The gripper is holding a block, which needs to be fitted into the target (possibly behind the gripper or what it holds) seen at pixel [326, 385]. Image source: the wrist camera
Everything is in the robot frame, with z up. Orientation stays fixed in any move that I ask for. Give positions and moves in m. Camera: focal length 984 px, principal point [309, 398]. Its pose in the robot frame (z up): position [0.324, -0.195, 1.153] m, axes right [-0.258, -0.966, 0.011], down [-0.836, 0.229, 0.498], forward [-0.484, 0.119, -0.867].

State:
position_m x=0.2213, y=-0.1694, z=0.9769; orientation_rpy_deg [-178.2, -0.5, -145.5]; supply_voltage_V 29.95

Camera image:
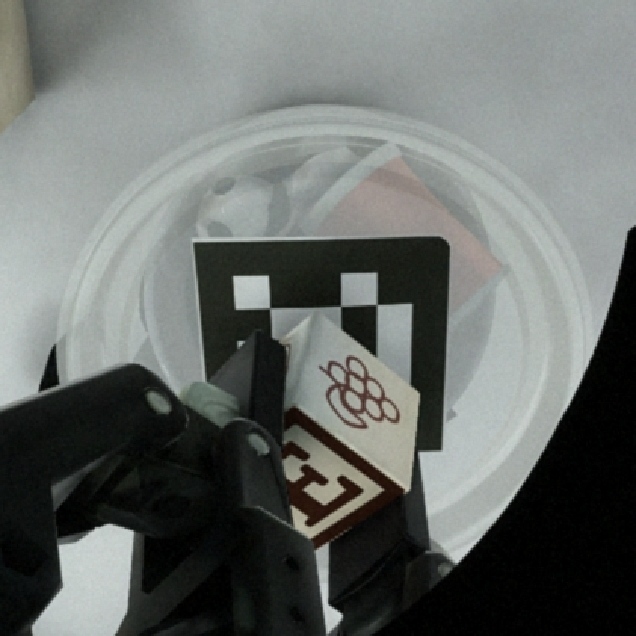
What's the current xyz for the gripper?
x=0.2213, y=-0.1694, z=0.9769

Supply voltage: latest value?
29.95 V

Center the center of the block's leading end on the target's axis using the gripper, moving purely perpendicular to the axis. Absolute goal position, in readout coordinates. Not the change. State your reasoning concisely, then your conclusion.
Now at x=0.2213, y=-0.1694, z=0.9769
Move by x=-0.0046, y=0.0003, z=0.0000
x: 0.2213 - 0.0046 = 0.2167
y: -0.1694 + 0.0003 = -0.1691
z: 0.9769 + 0.0000 = 0.9769
Answer: x=0.2167, y=-0.1691, z=0.9769

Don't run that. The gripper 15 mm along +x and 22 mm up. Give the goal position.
x=0.2363, y=-0.1694, z=0.9989
